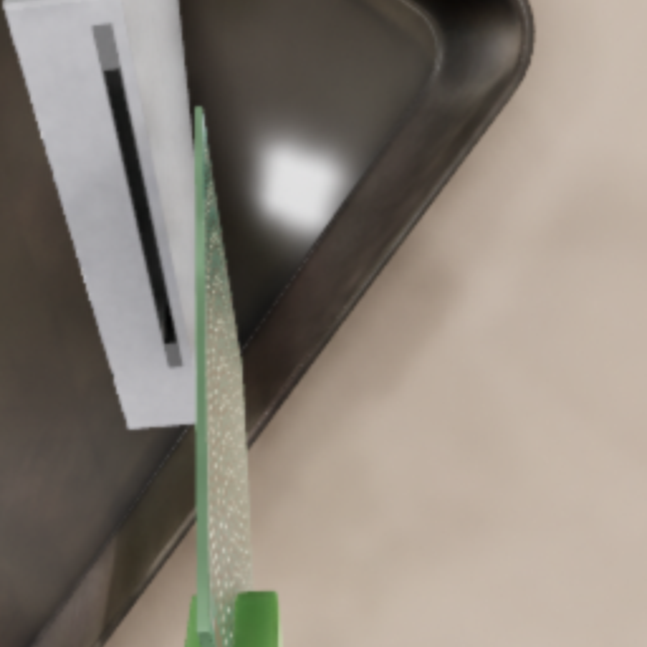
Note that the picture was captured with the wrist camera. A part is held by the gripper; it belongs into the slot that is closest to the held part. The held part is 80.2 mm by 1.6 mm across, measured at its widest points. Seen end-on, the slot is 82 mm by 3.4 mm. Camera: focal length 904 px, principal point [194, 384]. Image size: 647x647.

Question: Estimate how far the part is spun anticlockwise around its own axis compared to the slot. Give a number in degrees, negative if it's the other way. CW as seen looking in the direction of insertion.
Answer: 1

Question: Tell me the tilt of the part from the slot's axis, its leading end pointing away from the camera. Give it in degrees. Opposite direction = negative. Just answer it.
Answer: 1

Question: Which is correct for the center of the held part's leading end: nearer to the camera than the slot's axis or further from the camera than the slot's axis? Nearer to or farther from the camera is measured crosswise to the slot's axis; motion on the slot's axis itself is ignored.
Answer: Further

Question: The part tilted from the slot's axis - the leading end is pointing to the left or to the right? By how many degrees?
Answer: 0°

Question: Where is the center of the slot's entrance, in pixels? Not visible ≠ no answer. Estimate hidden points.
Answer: [145, 225]

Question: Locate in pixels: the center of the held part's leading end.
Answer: [221, 254]

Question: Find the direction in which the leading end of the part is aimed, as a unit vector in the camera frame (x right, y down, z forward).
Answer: [0.00, -0.73, 0.68]

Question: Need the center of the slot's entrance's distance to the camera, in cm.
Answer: 22.3 cm

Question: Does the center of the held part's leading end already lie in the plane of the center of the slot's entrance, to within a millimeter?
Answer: No

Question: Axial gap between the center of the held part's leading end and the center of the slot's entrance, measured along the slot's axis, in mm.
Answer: 5.2 mm

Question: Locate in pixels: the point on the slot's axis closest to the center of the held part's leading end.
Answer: [144, 239]

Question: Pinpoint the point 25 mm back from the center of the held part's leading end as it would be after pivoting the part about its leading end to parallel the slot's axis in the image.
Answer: [223, 326]

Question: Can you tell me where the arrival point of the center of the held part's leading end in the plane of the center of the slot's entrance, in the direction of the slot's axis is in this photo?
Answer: [221, 240]

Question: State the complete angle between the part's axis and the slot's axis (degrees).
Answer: 1
